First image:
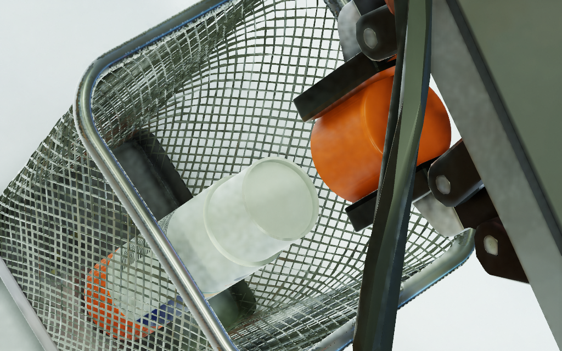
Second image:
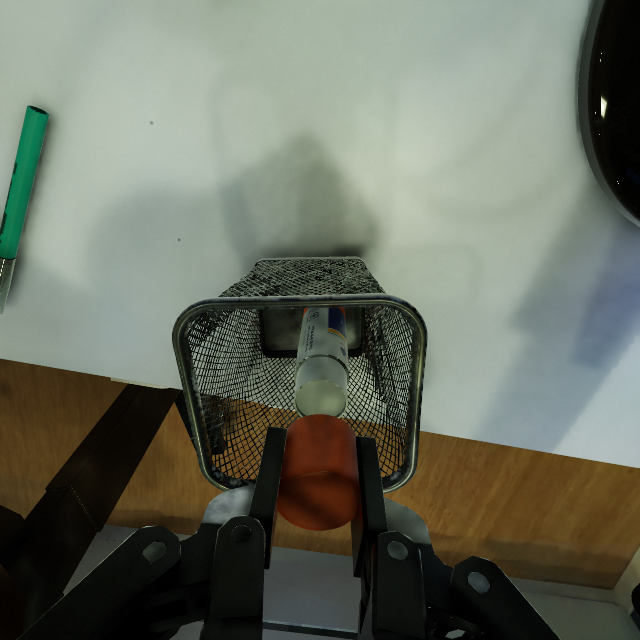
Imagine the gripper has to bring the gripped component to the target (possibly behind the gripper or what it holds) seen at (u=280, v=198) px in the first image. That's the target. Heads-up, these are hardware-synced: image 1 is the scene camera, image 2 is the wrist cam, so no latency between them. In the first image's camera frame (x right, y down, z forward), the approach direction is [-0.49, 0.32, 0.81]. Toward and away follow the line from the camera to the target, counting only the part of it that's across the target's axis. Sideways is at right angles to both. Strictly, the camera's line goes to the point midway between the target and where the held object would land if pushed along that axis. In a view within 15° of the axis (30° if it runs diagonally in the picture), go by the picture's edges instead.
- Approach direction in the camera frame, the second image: [0.03, -0.42, 0.91]
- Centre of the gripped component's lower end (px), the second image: (319, 444)
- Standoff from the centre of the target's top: 31.5 mm
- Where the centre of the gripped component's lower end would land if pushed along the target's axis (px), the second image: (321, 392)
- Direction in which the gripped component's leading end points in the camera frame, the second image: [0.02, -0.42, 0.91]
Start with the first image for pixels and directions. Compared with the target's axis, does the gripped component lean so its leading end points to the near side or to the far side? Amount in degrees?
0.1° to the near side
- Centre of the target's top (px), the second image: (320, 402)
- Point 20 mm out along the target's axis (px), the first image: (318, 174)
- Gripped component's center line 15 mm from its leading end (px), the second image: (318, 476)
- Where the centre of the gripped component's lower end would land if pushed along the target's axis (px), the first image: (295, 192)
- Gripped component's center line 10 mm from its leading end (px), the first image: (376, 141)
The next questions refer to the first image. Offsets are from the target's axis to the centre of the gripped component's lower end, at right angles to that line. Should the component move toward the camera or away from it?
toward
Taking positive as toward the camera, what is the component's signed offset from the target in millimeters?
-5.0 mm
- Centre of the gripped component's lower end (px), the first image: (355, 154)
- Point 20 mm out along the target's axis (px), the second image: (319, 433)
